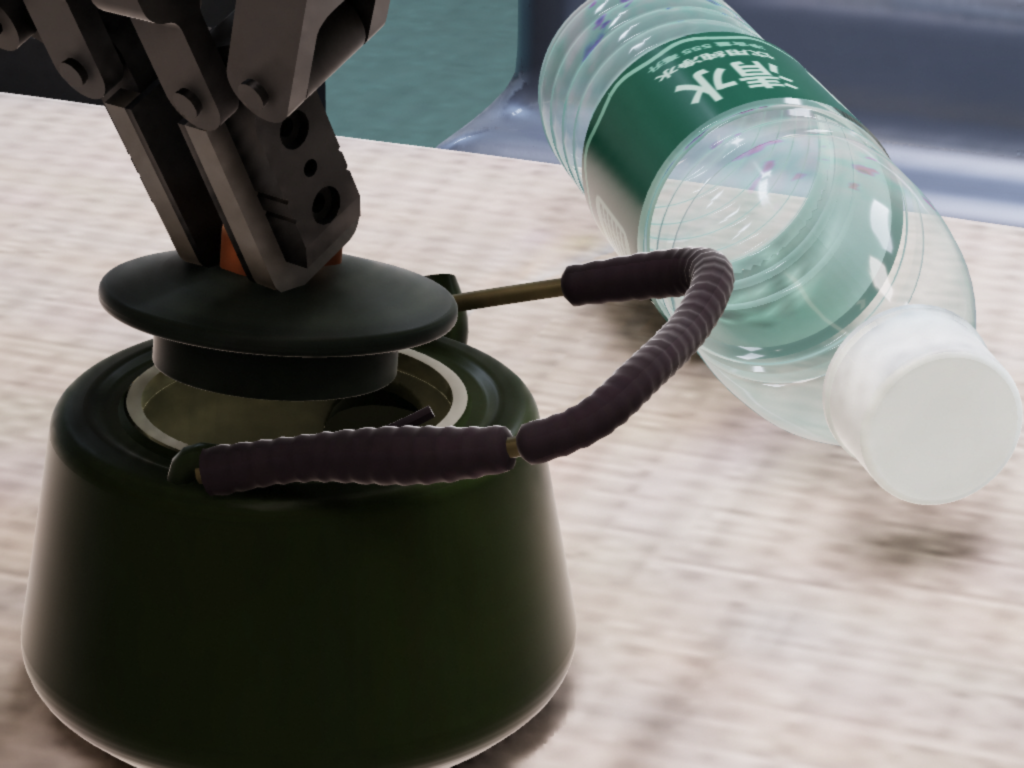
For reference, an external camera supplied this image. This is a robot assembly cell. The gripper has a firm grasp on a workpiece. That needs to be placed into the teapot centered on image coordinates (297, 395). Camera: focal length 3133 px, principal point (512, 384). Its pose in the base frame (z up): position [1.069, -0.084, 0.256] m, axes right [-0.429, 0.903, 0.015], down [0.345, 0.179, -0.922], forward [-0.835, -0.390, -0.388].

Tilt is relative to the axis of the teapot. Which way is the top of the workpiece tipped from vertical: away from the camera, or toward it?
away
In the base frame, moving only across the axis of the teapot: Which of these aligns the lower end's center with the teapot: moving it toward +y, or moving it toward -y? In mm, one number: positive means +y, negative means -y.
2.5
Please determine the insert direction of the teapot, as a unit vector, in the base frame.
[0.00, 0.00, -1.00]
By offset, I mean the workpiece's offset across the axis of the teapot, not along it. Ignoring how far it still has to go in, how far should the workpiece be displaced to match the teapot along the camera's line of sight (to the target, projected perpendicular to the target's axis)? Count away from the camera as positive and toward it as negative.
+1.7 mm
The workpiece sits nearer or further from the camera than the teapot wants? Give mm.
Nearer, 1.7 mm.
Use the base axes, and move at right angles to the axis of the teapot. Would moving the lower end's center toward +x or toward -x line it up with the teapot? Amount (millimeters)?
-x, 3.3 mm
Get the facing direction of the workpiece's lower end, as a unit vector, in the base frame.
[0.13, -0.01, -0.99]
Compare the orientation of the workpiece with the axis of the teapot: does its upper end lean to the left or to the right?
right
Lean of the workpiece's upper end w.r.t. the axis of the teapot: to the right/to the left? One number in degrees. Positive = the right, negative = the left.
4
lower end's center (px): (274, 366)
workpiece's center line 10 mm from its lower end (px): (278, 309)
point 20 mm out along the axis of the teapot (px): (296, 288)
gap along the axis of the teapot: 6.3 mm
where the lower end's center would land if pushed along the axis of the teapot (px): (275, 399)
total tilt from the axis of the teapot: 8°
